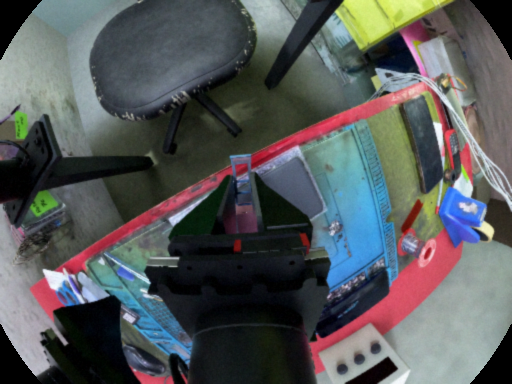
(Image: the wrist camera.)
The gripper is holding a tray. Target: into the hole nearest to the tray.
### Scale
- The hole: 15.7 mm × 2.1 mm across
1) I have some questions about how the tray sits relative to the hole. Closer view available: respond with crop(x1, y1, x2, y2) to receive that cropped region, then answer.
crop(180, 130, 290, 240)
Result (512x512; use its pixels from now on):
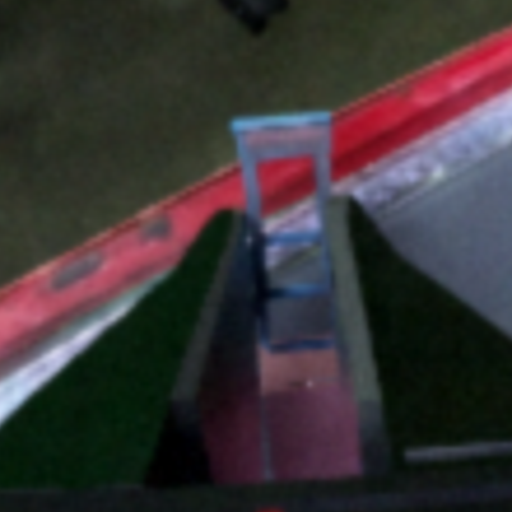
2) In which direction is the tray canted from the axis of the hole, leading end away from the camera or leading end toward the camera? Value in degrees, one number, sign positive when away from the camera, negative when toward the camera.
9
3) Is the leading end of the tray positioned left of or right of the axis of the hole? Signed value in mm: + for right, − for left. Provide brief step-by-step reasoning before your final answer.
Leading end at (302, 350), hole at (338, 378)
Gap along the axis ≈ 6.8 mm
Pushed straight in, it lands at (305, 386)
Its miss has a component of 32.7 px left
Scale that way ≈ 5.46 px/mm
Offset = 32.7 / 5.46 = 6.0 mm
=> -6.0
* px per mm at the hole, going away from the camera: 1.5
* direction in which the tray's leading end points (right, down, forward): [0.07, 0.94, 0.33]
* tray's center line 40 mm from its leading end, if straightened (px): (282, 126)
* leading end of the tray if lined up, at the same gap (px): (335, 343)
